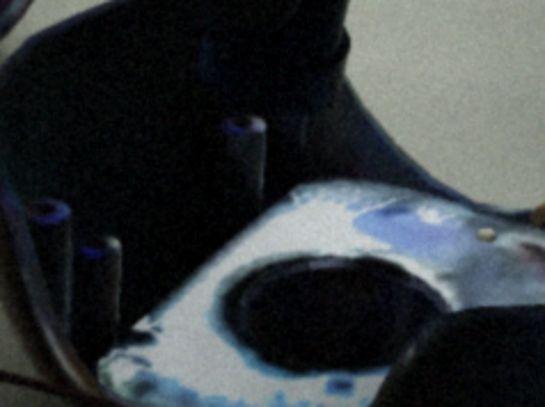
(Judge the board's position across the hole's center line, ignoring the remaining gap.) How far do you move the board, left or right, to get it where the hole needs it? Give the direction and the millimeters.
10.6 mm right
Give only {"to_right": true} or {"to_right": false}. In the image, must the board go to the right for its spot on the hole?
{"to_right": true}
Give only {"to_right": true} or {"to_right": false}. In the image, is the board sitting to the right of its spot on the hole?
{"to_right": false}
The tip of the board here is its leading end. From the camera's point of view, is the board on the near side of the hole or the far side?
The far side.
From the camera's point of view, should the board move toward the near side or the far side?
Toward the near side.
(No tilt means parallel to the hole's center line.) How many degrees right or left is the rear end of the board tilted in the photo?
7° right.
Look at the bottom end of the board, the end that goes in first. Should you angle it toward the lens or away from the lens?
toward
